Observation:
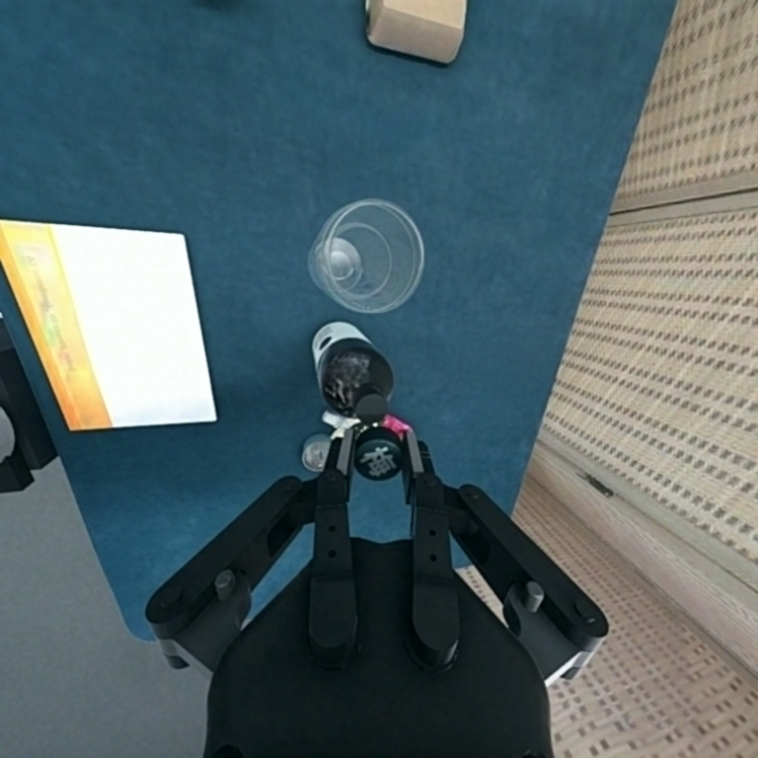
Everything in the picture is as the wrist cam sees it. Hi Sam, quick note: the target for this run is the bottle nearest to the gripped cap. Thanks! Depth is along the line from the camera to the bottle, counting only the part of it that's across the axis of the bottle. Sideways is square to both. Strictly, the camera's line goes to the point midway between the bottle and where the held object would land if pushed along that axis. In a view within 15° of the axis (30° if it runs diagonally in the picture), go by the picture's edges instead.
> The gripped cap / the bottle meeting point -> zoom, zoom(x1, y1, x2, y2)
zoom(330, 370, 460, 500)
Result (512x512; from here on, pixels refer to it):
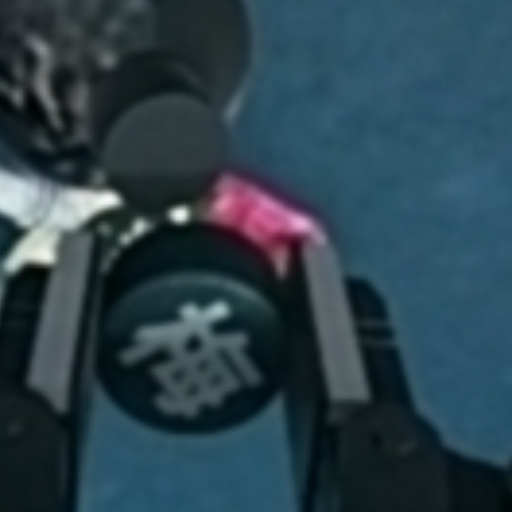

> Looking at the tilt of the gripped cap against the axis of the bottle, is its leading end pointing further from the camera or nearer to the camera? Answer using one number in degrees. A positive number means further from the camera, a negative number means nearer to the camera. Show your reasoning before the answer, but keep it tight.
Leading end at (191, 299)
10 mm back along its center line: (192, 338)
If it were straight, that would be at (209, 337)
The difference has a component of 5.4 px nearer to the camera
At about 5.2 px/mm, that's 5.4 / 5.2 = 1.0 mm
Its rear end leans asin(1.0 / 10) = 6° that way, so its leading end points further from the camera
Answer: 6

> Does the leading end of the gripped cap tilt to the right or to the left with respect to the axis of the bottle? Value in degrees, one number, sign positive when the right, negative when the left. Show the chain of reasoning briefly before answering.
Leading end at (191, 299)
10 mm back along its center line: (192, 338)
If it were straight, that would be at (209, 337)
The difference has a component of 15.9 px to the left
At about 6.66 px/mm, that's 15.9 / 6.66 = 2.4 mm
Its rear end leans asin(2.4 / 10) = 14° that way, so its leading end points to the right
Answer: 14

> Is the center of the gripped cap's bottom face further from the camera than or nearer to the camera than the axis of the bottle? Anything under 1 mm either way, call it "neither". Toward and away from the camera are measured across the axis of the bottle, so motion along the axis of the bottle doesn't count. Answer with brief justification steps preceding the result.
Leading end at (191, 299), bottle at (166, 155)
Gap along the axis ≈ 28.0 mm
Pushed straight on, it lands at (151, 210)
Its miss has a component of 42.8 px further from the camera
Scale that way ≈ 4.68 px/mm
Offset = 42.8 / 4.68 = 9.1 mm
Answer: further

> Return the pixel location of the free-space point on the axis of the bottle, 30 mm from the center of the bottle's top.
(214, 243)

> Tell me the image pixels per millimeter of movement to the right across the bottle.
5.6

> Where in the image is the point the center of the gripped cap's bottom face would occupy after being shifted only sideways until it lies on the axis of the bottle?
(210, 236)
